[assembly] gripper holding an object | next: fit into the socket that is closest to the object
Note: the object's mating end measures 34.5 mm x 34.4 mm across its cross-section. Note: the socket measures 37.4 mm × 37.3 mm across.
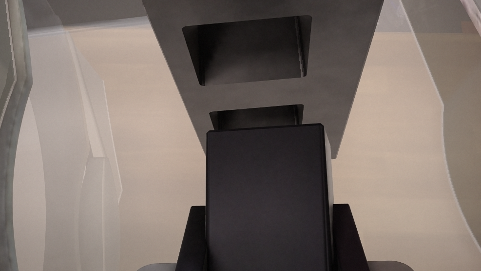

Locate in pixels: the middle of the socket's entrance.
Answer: [250, 54]
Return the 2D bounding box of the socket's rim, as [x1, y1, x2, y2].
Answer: [180, 14, 312, 86]
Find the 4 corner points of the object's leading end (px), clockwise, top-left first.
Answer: [204, 129], [323, 121], [330, 144], [232, 149]
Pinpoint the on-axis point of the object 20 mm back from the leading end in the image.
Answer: [274, 202]
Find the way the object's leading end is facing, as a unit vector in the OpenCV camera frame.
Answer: [-0.02, -0.98, 0.21]
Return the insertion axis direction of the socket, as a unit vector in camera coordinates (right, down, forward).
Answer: [-0.06, -0.93, 0.37]
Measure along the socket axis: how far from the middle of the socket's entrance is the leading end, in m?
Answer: 0.0257 m
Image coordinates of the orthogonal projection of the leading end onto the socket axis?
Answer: [255, 129]
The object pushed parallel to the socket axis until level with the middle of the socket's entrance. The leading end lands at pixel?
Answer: [266, 65]
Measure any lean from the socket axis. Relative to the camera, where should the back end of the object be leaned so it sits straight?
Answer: Toward the camera
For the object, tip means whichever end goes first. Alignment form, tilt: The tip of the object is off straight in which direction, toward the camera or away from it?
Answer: The tip is off straight by 10° toward the camera.
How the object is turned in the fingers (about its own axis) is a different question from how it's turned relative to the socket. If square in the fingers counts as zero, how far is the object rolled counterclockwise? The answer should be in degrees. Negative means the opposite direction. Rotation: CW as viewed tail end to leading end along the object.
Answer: 10
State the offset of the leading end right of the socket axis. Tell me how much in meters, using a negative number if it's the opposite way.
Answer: 0.0049
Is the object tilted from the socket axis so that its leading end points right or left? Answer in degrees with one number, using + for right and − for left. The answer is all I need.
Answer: 3
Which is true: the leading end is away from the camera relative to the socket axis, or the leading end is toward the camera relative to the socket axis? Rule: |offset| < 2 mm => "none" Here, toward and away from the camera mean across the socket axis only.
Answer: away
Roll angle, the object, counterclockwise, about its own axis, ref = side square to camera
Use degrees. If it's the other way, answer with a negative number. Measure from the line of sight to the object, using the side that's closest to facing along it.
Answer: 9
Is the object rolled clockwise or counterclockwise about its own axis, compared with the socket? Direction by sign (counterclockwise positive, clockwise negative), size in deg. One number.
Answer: 9
